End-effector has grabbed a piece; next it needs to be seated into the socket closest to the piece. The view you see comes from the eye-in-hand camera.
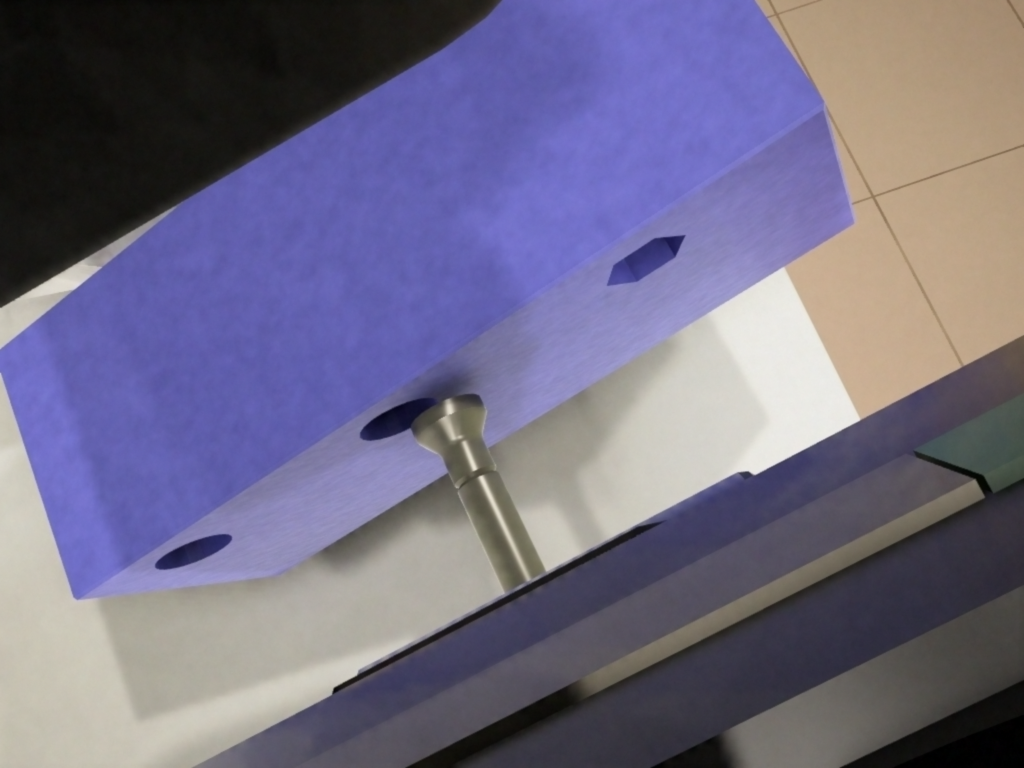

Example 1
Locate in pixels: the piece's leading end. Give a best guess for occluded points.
(444, 410)

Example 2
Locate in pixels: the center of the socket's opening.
(399, 419)

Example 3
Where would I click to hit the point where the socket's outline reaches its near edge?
(392, 407)

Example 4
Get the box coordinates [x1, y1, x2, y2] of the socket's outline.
[359, 397, 438, 440]

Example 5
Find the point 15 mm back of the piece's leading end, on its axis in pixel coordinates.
(491, 510)

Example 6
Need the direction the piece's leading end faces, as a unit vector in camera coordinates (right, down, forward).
[-0.43, -0.85, 0.32]

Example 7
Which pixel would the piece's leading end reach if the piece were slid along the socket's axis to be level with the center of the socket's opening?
(439, 399)

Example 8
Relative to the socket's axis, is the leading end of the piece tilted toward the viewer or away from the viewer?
away

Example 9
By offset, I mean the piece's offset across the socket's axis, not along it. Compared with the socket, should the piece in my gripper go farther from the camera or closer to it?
It should go farther from the camera.

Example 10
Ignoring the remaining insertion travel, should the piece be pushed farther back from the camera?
Yes.

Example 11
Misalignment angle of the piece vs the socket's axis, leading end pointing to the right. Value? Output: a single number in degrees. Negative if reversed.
0
